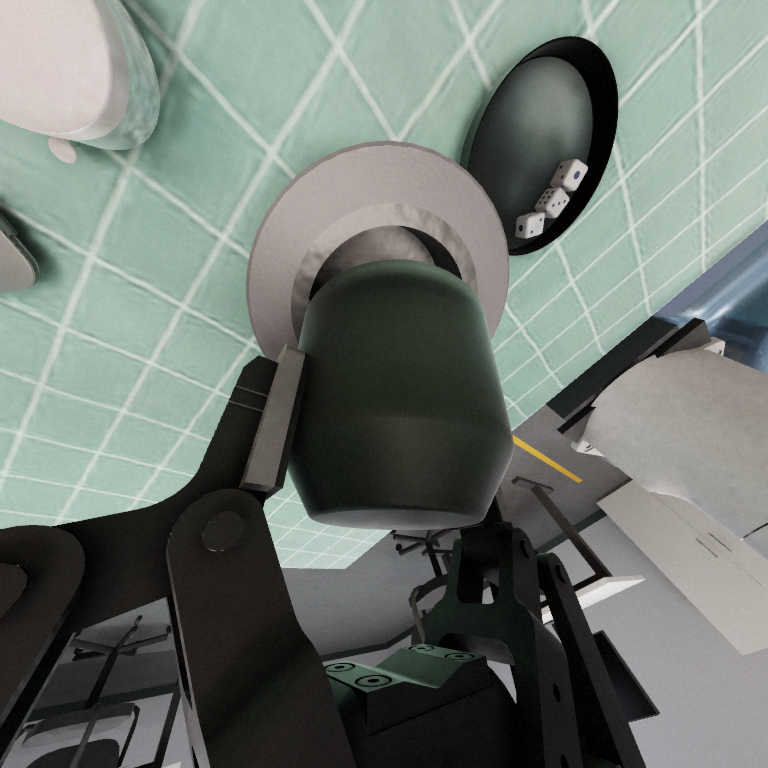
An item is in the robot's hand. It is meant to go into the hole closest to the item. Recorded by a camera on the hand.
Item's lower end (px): (393, 346)
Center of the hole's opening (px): (390, 319)
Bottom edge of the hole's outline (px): (389, 383)
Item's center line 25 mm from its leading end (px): (393, 394)
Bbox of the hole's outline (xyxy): [308, 225, 464, 384]
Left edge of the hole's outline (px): (309, 326)
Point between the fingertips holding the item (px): (388, 404)
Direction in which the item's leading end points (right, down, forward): [0.02, -0.82, 0.58]
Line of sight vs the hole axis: 25 degrees
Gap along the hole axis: 18.7 mm
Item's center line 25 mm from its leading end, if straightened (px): (411, 377)
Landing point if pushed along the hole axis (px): (383, 329)
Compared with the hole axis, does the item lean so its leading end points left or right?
Right
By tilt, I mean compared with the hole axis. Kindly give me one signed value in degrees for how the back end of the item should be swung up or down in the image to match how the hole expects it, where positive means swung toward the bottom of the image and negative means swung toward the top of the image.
-19°
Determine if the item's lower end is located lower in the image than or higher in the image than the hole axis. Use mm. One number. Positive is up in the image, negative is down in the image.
-4.8
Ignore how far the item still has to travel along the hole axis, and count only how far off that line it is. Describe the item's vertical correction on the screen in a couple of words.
Move it up
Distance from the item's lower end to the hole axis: 5.9 mm
